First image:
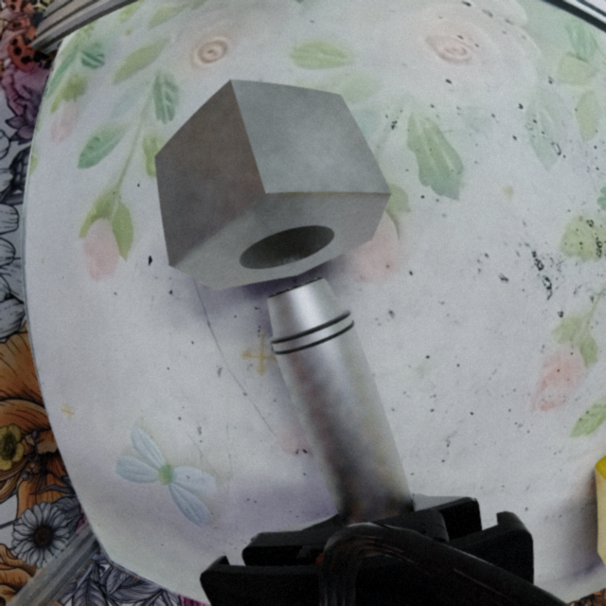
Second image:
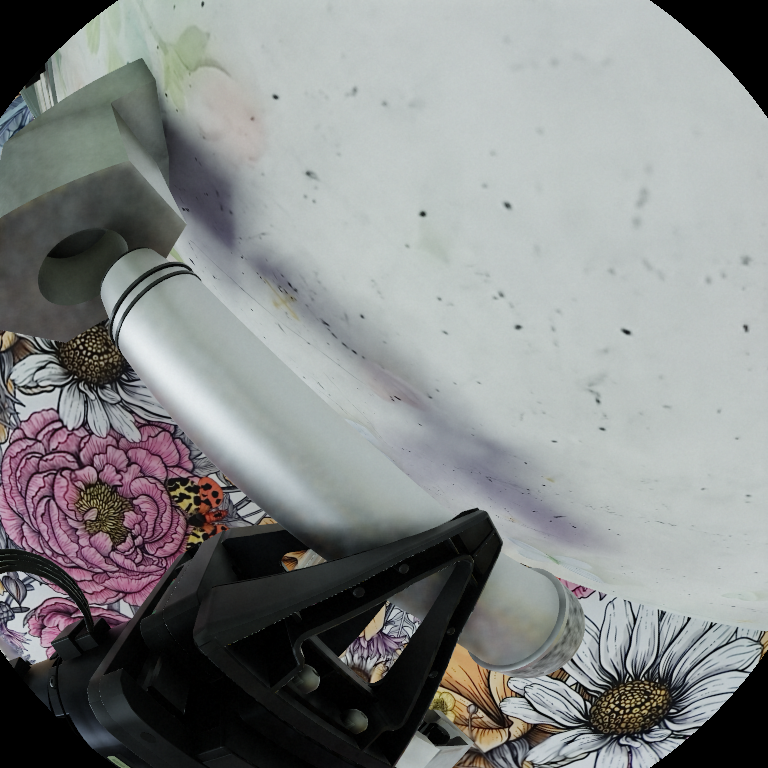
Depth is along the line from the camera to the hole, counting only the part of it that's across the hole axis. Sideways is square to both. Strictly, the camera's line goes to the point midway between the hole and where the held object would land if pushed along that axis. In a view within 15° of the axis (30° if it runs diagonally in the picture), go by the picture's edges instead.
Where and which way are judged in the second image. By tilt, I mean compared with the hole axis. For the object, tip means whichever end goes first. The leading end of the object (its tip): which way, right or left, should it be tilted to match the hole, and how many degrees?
Right, 12°
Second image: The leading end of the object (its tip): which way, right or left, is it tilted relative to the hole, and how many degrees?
Left, 12°
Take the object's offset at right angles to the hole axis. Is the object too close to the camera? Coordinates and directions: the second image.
No.
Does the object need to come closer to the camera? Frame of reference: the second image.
Yes.
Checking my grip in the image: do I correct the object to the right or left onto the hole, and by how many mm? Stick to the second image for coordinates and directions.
Left, 14.6 mm
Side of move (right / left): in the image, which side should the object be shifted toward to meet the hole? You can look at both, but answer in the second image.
Left
